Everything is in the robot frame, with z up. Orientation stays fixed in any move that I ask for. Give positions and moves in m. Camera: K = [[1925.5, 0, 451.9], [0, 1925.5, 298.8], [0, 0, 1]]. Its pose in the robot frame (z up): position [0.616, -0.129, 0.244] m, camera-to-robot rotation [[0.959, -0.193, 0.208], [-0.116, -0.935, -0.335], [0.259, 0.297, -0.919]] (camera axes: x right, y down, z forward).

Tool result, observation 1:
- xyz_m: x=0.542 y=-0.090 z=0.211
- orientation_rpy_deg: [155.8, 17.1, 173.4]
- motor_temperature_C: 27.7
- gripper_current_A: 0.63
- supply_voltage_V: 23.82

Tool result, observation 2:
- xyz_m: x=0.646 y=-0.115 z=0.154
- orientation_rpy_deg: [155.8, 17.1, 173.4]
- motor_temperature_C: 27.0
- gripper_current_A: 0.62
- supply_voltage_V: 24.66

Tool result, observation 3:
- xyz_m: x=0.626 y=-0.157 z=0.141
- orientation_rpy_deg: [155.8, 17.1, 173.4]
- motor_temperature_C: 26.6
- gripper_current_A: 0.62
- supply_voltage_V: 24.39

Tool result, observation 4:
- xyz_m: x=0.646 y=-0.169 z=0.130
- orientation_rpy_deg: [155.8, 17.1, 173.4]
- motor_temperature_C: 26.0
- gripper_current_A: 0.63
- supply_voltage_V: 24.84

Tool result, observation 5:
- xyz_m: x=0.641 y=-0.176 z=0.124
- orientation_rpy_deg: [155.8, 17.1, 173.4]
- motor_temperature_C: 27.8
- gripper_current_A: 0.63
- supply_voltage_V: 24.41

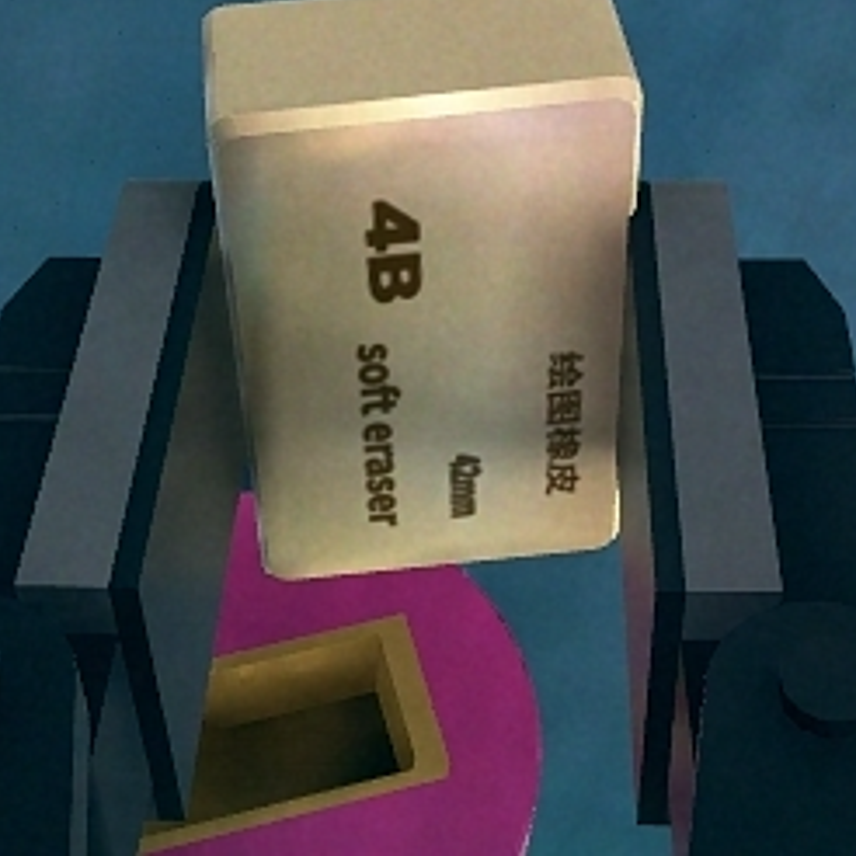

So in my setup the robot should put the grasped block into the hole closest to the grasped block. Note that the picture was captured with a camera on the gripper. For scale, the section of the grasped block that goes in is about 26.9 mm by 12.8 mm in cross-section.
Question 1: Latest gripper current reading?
0.63 A
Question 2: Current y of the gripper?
-0.176
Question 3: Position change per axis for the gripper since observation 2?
x=-0.005 y=-0.061 z=-0.030
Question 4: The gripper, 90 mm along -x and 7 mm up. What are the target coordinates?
x=0.551 y=-0.176 z=0.131
